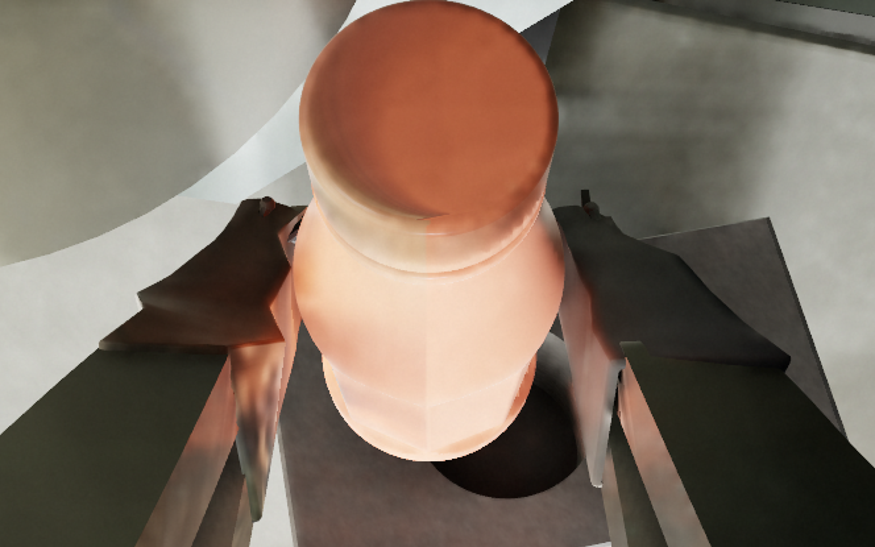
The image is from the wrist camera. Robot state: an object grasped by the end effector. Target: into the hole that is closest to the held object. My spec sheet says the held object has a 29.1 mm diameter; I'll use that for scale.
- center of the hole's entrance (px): [504, 406]
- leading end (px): [430, 359]
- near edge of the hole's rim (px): [494, 498]
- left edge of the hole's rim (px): [411, 394]
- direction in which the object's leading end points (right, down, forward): [-0.04, 0.28, 0.96]
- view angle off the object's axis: 14.0°
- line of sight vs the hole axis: 19.3°
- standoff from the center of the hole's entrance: 22.9 mm
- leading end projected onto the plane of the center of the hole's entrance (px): [428, 411]

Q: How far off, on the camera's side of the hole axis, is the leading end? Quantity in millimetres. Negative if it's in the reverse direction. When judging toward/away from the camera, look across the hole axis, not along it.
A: +2.5

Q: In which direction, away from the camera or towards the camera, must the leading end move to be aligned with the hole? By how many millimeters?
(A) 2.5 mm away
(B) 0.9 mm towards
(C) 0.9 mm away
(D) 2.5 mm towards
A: A

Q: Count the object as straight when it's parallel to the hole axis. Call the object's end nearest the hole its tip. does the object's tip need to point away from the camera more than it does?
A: no

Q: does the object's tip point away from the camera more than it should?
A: yes
